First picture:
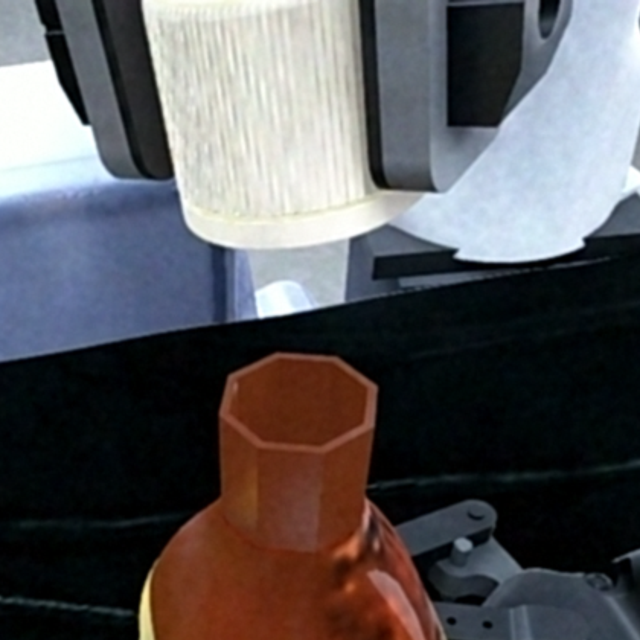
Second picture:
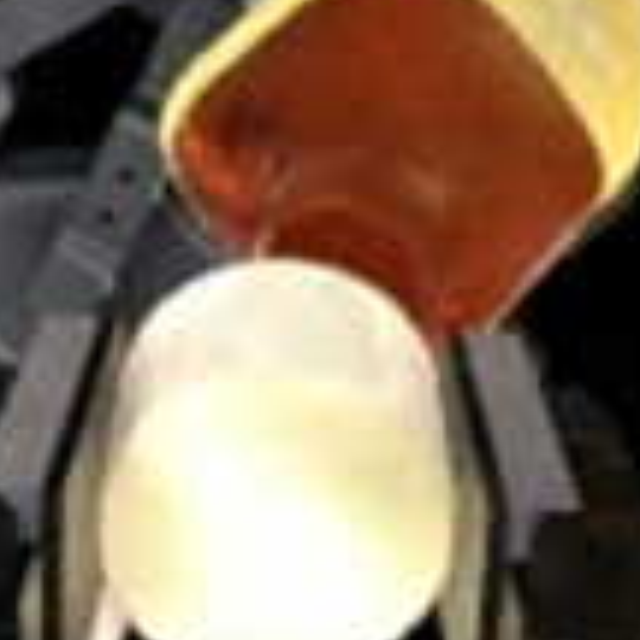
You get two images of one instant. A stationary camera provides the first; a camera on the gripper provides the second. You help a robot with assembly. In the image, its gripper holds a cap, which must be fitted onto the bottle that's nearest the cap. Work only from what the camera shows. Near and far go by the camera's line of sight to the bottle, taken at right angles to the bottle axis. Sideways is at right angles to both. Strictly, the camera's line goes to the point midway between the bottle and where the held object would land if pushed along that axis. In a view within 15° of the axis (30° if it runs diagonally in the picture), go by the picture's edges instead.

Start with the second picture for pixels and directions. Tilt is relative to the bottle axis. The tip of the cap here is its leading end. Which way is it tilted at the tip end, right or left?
left
